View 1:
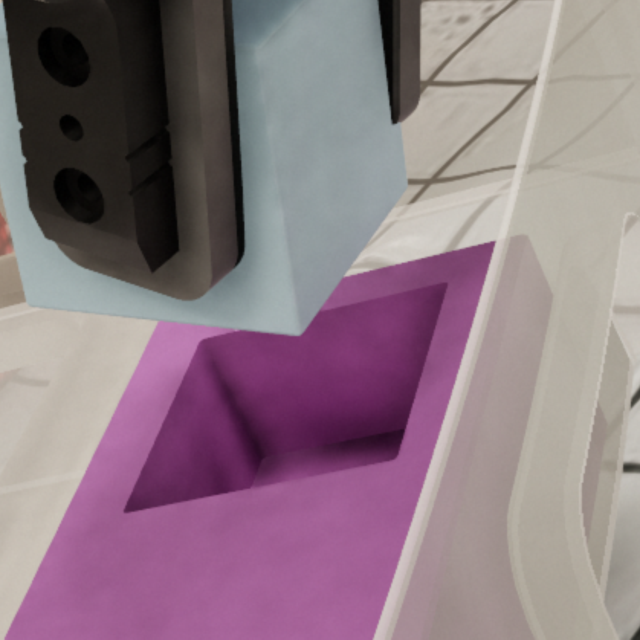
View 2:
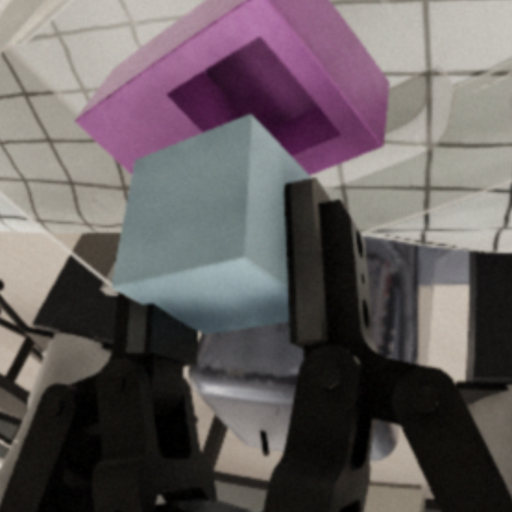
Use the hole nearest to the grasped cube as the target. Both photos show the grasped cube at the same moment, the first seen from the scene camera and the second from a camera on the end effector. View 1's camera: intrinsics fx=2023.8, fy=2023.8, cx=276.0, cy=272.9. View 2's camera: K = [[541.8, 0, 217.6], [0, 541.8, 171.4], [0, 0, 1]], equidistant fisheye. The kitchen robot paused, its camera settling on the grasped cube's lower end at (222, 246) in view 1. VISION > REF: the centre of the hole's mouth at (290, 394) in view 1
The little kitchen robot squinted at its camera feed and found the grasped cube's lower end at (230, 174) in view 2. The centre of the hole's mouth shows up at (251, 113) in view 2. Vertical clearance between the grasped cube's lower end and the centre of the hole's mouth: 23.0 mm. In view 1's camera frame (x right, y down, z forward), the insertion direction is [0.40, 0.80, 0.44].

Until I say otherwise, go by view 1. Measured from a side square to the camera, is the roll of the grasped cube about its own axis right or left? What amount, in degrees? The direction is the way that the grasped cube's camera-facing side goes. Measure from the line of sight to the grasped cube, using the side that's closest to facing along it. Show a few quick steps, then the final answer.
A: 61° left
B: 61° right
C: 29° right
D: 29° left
Across its leading end, its midline runs from (94, 234) to (358, 259)
Square to the camera, that would run from (78, 271) to (367, 222)
So it's rolled about 29° left
Answer: D
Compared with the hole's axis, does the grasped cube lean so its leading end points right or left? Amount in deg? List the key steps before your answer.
Leading end at (222, 246)
10 mm back along its center line: (210, 172)
If it were straight, that would be at (187, 177)
The difference has a component of 22.2 px right
At about 8.54 px/mm, that's 22.2 / 8.54 = 2.6 mm
Its back end leans asin(2.6 / 10) = 15° that way, so its leading end points left
Answer: left, 15°
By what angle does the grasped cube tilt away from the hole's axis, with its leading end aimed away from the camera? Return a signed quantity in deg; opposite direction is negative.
+5
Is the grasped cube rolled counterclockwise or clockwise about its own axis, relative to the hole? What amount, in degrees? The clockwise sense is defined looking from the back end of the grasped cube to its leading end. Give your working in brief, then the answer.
Across its leading end, its midline runs from (94, 234) to (358, 259)
Matched to the hole, that would run from (85, 245) to (365, 247)
So it's rolled about 9° clockwise
Answer: clockwise, 9°
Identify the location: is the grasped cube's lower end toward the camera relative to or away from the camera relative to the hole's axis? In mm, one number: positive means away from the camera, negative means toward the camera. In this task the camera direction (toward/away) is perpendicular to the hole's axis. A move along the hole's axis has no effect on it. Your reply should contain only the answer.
-1.5
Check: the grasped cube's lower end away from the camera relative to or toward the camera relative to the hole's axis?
toward
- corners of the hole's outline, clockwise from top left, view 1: (200, 339), (448, 281), (396, 459), (121, 513)
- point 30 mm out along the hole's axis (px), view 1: (189, 197)
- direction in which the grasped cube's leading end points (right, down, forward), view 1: [0.13, 0.86, 0.49]
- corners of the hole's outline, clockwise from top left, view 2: (165, 94), (260, 35), (341, 134), (244, 176)
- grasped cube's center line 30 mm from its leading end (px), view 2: (222, 283)
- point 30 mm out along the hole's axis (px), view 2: (221, 189)
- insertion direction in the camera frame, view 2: [0.29, -0.69, 0.67]
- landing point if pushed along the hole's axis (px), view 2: (252, 118)
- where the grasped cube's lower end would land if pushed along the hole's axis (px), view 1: (298, 396)
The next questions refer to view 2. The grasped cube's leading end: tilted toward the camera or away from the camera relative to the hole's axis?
toward
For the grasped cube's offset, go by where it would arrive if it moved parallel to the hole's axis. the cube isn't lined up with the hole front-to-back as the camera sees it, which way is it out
back, away from the camera
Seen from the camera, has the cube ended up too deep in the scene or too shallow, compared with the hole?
Too deep
